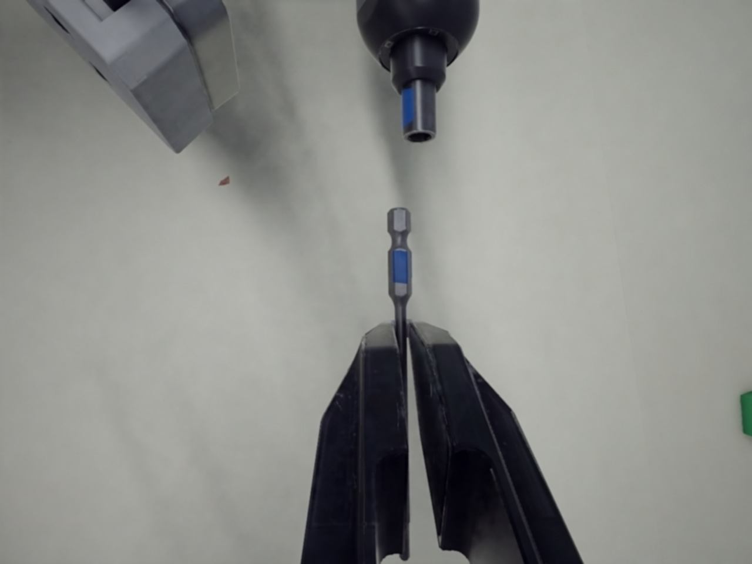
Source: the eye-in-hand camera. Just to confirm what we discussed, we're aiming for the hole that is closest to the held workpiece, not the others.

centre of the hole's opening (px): (419, 137)
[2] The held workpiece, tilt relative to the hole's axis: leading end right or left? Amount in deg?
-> 0°
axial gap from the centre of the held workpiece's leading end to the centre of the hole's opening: 22 mm
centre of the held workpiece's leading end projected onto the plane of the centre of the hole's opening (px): (397, 136)
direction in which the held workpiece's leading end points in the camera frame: [-0.01, -1.00, 0.06]
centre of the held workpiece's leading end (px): (398, 209)
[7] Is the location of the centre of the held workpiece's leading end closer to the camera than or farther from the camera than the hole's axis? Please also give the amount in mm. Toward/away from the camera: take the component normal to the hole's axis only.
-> closer, 2 mm
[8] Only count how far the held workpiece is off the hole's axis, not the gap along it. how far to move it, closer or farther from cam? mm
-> farther, 2 mm
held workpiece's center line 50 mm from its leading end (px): (401, 378)
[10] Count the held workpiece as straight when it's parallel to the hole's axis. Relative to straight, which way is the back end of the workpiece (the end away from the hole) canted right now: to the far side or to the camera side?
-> Camera side
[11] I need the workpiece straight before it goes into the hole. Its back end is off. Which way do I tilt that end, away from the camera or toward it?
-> Away from the camera.
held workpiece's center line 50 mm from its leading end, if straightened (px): (401, 375)
